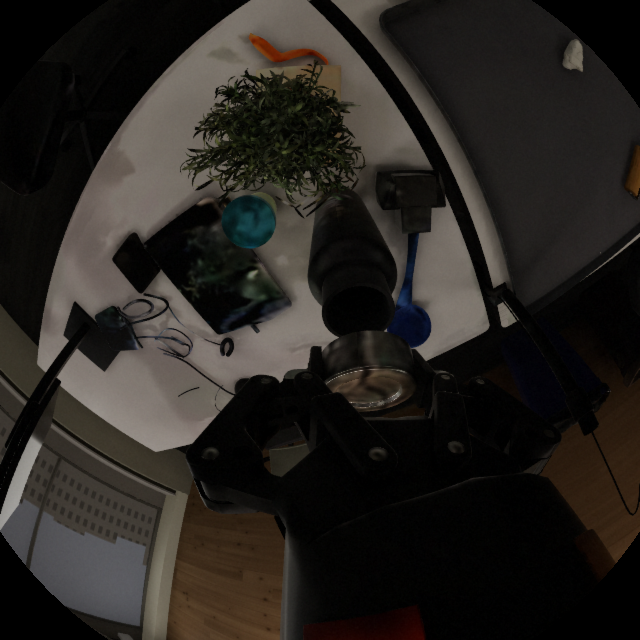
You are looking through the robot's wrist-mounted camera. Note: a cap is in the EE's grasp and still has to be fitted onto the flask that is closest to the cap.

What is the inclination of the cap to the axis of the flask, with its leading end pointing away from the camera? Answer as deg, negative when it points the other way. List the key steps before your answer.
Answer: If it were straight, the cap would be seen about 48° from end-on
It's seen about 57° from end-on
Its rear end leans 57 - 48 = 9° away from the camera, so its leading end points towards the camera
=> -9
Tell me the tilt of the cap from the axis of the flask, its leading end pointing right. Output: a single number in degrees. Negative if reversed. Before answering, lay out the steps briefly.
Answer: Leading end at (366, 359)
20 mm back along its center line: (368, 388)
If it were straight, that would be at (369, 385)
The difference has a component of 1.6 px left
At about 1.78 px/mm, that's 1.6 / 1.78 = 0.9 mm
Its rear end leans asin(0.9 / 20) = 3° that way, so its leading end points right
=> 3
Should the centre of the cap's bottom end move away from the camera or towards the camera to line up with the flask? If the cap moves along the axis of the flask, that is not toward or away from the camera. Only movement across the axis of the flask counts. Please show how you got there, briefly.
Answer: Leading end at (366, 359), flask at (358, 314)
Gap along the axis ≈ 26.4 mm
Pushed straight on, it lands at (361, 330)
Its miss has a component of 16.7 px away from the camera
Scale that way ≈ 1.16 px/mm
Offset = 16.7 / 1.16 = 14.4 mm
=> Towards
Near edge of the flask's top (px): (353, 282)
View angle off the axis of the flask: 38°
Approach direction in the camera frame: [0.01, -0.63, 0.78]
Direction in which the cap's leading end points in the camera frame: [0.02, -0.74, 0.67]
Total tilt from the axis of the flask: 9°
